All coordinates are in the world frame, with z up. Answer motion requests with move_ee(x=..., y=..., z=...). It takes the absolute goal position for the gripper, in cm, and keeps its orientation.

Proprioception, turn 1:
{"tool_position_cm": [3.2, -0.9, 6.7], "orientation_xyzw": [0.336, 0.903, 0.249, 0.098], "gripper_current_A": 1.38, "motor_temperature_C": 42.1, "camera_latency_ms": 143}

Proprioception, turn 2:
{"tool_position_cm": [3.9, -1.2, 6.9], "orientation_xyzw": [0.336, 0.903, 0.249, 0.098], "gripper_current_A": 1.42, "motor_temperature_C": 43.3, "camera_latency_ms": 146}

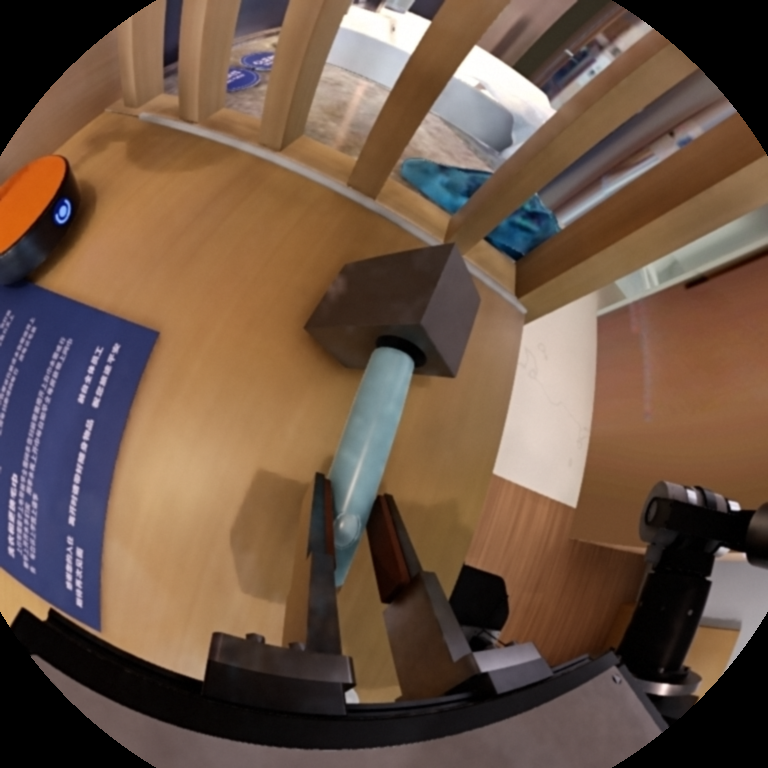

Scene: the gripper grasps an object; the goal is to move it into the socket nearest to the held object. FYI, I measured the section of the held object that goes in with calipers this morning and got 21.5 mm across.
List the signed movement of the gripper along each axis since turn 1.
[0.7, -0.3, 0.2]

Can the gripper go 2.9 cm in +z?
move_ee(x=3.9, y=-1.2, z=9.8)
